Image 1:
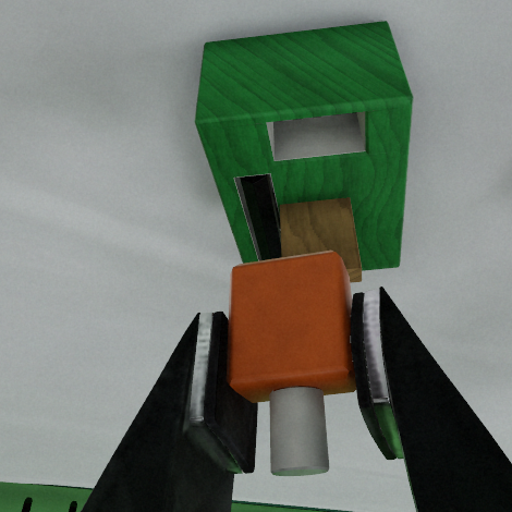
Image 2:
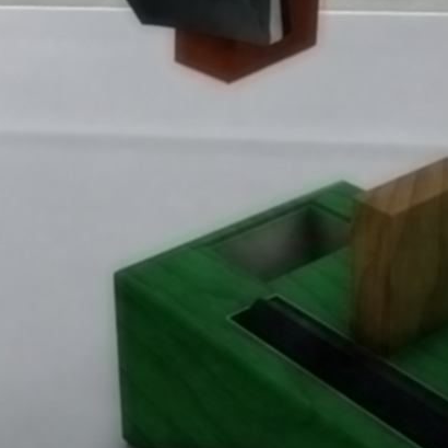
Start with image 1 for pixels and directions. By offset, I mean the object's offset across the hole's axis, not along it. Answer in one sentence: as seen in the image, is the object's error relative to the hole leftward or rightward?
Its error is leftward.

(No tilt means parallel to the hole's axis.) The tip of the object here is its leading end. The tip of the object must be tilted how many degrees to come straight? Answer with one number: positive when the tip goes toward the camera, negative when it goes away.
-5°

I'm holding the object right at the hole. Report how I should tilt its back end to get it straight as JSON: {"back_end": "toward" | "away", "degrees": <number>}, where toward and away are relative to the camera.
{"back_end": "toward", "degrees": 5}

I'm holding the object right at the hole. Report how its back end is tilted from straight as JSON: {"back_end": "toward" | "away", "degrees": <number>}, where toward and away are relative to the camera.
{"back_end": "away", "degrees": 5}

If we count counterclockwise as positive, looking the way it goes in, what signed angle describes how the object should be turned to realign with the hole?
-8°

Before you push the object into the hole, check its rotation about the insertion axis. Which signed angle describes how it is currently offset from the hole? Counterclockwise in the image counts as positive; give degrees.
+8°

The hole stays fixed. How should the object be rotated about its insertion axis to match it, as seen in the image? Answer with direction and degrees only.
clockwise 8 degrees
